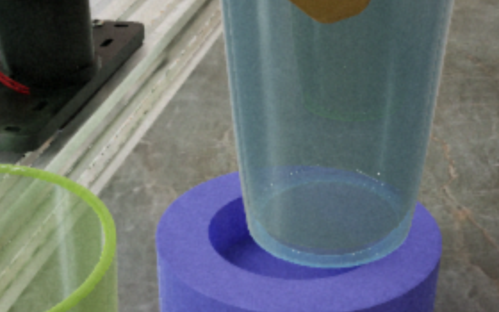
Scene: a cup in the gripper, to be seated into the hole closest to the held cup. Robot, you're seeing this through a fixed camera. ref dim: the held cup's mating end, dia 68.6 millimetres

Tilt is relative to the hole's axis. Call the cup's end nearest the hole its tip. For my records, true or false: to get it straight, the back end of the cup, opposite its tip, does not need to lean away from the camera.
False
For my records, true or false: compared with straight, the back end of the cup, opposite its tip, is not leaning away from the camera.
True
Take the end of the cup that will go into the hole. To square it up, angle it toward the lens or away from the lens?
Toward the lens
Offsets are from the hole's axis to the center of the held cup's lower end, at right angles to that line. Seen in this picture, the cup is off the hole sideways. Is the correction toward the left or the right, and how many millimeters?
Toward the left, 12.7 mm
